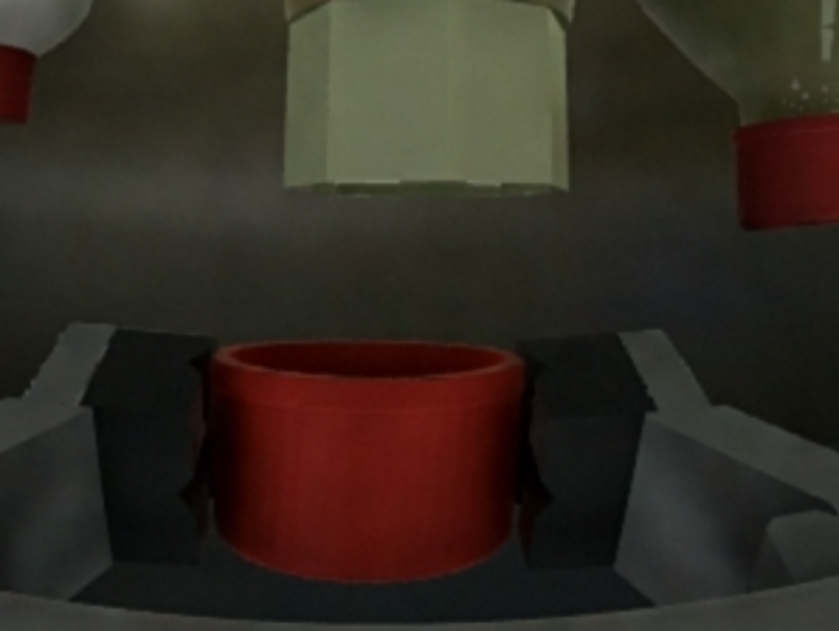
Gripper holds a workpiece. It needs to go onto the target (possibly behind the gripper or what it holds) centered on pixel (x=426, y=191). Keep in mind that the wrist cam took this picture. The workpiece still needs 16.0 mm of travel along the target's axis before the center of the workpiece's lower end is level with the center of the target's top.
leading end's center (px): (367, 356)
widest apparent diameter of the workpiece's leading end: 320 px
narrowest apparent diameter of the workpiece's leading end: 40 px
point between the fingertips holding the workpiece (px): (365, 390)
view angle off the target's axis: 86°
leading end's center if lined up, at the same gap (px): (422, 369)
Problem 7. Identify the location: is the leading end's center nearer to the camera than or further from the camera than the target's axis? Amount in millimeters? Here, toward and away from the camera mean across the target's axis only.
Can't tell exactly from this view: somewhere between 2.0 mm nearer and 13.0 mm further. A closer look or another angle would help.
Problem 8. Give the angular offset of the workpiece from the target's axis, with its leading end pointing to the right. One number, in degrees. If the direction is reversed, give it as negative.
0
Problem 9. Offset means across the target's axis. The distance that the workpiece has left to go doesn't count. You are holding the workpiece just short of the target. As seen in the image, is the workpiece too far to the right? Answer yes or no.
No
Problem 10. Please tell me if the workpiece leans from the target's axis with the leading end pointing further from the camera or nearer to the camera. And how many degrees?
nearer, 1°
